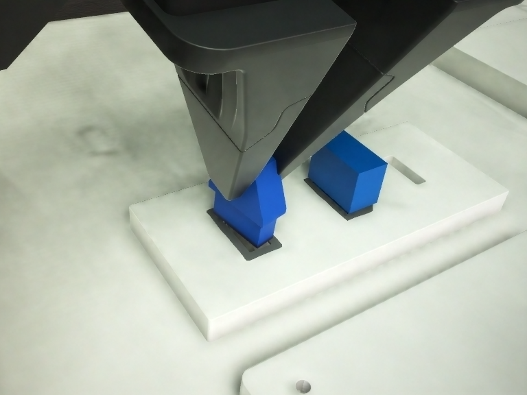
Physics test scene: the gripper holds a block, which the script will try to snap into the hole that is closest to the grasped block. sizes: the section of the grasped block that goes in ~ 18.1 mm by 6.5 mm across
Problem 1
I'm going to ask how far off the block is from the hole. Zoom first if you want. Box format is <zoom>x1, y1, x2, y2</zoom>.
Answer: <zoom>180, 140, 310, 270</zoom>
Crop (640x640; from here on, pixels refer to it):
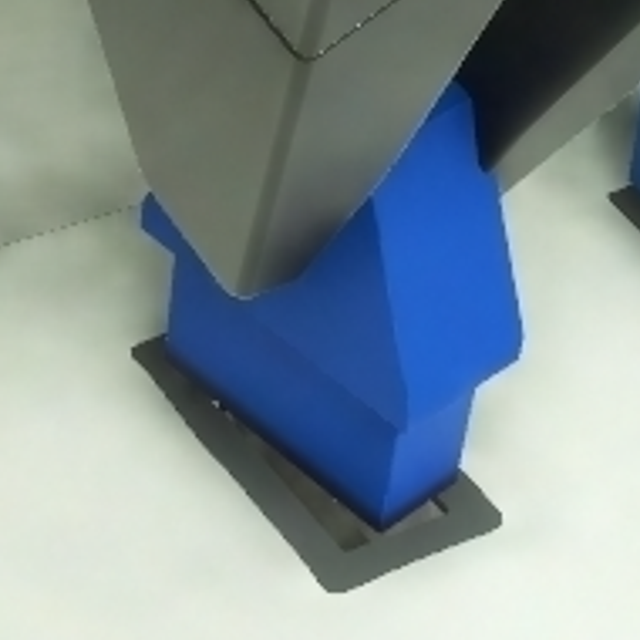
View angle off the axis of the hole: 48.6°
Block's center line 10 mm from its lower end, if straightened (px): (321, 286)
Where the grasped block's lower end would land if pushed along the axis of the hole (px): (307, 434)

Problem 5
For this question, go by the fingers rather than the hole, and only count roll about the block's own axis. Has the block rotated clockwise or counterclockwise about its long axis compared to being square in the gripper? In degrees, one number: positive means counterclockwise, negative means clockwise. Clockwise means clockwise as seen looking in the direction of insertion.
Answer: 11.5
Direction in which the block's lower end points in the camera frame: [-0.13, 0.73, 0.67]
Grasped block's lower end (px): (308, 419)

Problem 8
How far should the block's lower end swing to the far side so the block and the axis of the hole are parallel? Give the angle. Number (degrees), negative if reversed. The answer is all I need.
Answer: -4.0

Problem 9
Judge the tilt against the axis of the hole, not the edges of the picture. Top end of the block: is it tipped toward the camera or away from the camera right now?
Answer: toward
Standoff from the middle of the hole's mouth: 1 mm
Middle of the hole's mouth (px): (310, 432)

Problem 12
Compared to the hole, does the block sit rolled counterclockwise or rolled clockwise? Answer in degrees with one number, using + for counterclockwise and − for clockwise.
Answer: 13.5

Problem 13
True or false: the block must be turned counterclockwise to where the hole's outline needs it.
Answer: False
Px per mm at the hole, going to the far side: 11.2
